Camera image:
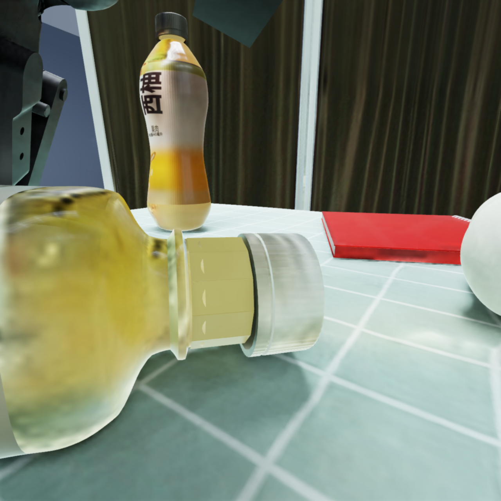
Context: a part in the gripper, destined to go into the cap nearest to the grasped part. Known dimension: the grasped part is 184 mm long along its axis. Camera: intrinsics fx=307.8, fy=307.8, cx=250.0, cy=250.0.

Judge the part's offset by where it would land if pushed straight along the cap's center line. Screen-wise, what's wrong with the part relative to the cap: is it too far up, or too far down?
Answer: It's too far up on the screen.
